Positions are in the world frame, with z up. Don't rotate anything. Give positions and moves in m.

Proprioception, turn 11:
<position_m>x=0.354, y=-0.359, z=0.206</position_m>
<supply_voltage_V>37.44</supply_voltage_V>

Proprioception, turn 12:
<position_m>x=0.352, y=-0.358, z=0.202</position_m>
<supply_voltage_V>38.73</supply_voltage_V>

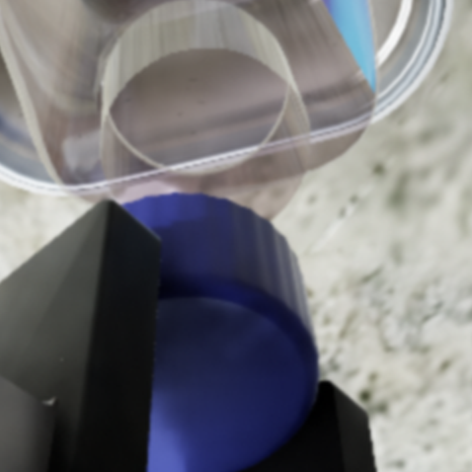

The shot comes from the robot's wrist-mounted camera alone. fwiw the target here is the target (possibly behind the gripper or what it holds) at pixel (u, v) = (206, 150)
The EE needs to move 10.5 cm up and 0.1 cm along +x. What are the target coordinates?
x=0.353, y=-0.358, z=0.307
